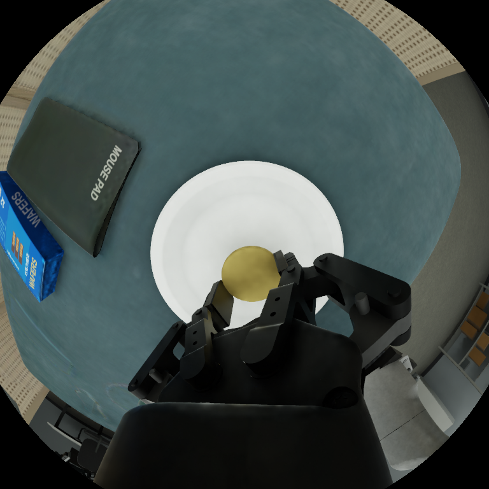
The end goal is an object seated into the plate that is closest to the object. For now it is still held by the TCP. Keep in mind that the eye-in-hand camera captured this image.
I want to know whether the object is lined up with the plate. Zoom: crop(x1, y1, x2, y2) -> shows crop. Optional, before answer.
crop(80, 120, 360, 400)
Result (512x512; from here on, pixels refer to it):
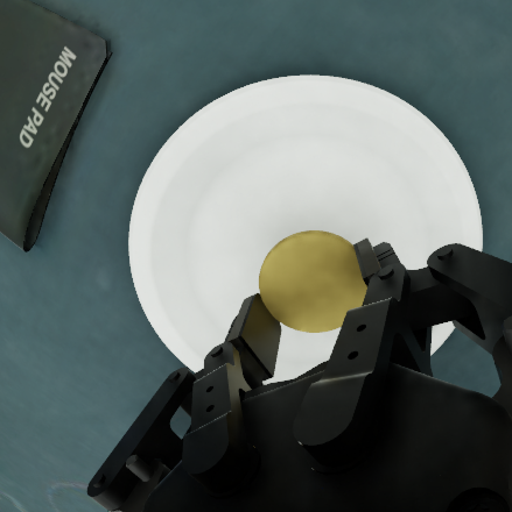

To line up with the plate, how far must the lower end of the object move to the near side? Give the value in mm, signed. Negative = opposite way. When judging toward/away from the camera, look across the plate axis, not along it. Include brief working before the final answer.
Leading end at x=314, y=281, plate at x=312, y=272
Gap along the axis ≈ 28.3 mm
Pushed straight in, it lands at x=309, y=258
Its miss has a component of 14.7 px to the near side
Scale that way ≈ 1.74 px/mm
Offset = 14.7 / 1.74 = 8.4 mm
Answer: -8.4
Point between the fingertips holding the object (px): x=315, y=291
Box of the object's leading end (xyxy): [260, 229, 368, 326]
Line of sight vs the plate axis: 24°
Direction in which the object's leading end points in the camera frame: [0.05, -0.30, 0.95]
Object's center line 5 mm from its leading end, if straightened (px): x=315, y=286
